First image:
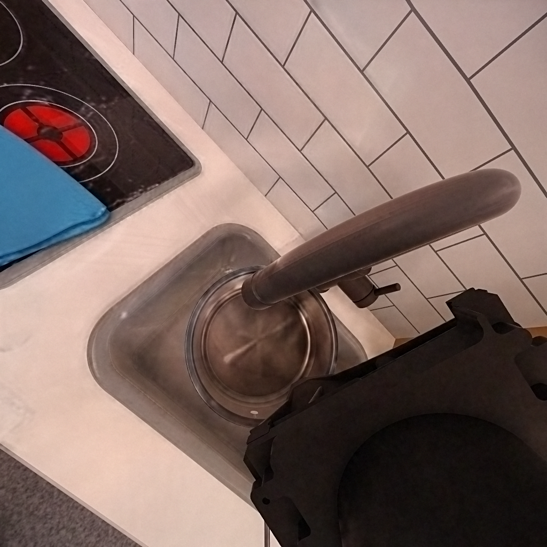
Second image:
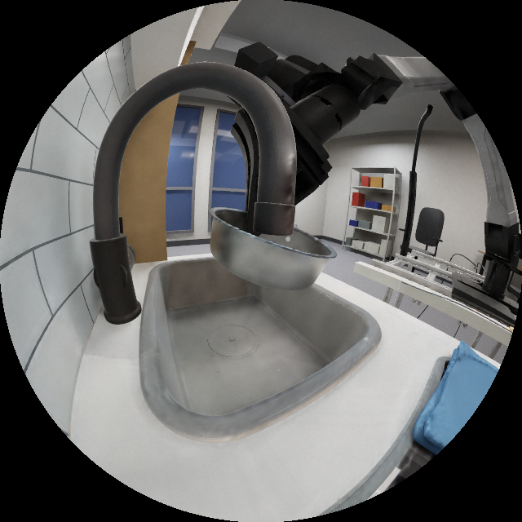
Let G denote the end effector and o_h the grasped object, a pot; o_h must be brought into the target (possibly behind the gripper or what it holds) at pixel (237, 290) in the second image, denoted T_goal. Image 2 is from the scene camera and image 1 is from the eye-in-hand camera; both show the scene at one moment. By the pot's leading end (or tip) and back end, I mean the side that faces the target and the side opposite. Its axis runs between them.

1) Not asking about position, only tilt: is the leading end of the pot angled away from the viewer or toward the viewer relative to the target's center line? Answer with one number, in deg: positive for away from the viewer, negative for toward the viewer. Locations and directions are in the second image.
4

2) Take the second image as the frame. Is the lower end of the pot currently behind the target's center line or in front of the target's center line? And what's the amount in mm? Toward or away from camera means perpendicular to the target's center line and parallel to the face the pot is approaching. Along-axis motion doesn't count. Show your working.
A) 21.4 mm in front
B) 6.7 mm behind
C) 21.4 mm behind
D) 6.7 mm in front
The second image: leading end at (262, 261), target at (237, 290)
The first image: leading end at (258, 341), target at (268, 356)
Let g be the gap along the axis, d the offset away from the second image's camera, and s the offset to the right in the second image
s ≈ 21.4 mm
In the second image it looks 22.8 mm out along the axis: 0.89 g + 0.46 d - 0.03 s = 22.8
In the first image it looks -11.3 mm across the axis (down is positive): 0.92 d + 0.39 s = -11.3
Solving: g = 37.4 mm, d = -21.4 mm
Answer: A

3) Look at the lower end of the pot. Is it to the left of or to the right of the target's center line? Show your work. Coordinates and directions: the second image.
Leading end at (262, 261), target at (237, 290)
Gap along the axis ≈ 37.4 mm
Pushed straight in, it lands at (259, 302)
Its miss has a component of 23.1 px to the right
Scale that way ≈ 1.08 px/mm
Offset = 23.1 / 1.08 = 21.4 mm
Answer: Right

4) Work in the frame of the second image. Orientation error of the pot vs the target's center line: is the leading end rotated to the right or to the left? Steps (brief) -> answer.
Leading end at (262, 261)
20 mm back along its center line: (271, 238)
If it were straight, that would be at (264, 237)
The difference has a component of 6.3 px to the right
At about 1.29 px/mm, that's 6.3 / 1.29 = 4.9 mm
Its back end leans asin(4.9 / 20) = 14° that way, so its leading end points to the left
Answer: Left

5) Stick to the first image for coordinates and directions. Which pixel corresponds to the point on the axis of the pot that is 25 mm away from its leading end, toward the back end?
(266, 339)

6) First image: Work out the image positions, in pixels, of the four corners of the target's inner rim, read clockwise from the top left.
(84, 348), (237, 220), (373, 361), (309, 532)

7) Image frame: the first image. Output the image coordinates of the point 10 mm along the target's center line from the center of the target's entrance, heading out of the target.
(274, 356)

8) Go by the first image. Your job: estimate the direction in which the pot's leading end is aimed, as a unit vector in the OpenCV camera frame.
[-0.25, 0.29, 0.92]

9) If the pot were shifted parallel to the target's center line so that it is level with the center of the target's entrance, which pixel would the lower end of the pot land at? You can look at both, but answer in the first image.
(240, 343)
